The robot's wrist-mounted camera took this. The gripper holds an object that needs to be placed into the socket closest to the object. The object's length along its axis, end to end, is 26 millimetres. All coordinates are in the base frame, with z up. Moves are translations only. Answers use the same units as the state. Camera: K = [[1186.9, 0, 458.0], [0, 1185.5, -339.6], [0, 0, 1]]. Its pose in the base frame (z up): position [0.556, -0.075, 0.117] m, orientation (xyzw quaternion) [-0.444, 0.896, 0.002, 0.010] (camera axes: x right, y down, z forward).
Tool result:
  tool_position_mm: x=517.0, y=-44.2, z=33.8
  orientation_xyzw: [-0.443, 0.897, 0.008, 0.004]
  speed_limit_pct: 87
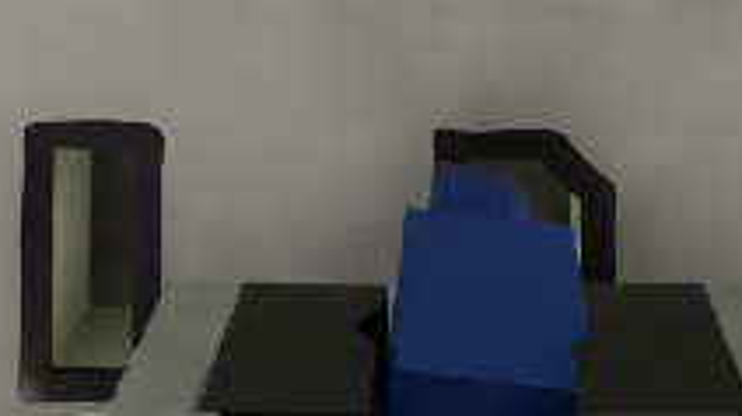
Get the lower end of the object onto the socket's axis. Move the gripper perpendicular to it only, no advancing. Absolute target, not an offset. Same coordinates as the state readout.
x=511.3, y=-45.4, z=33.8

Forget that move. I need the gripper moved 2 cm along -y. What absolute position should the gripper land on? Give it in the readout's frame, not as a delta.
x=517.0, y=-64.2, z=33.8
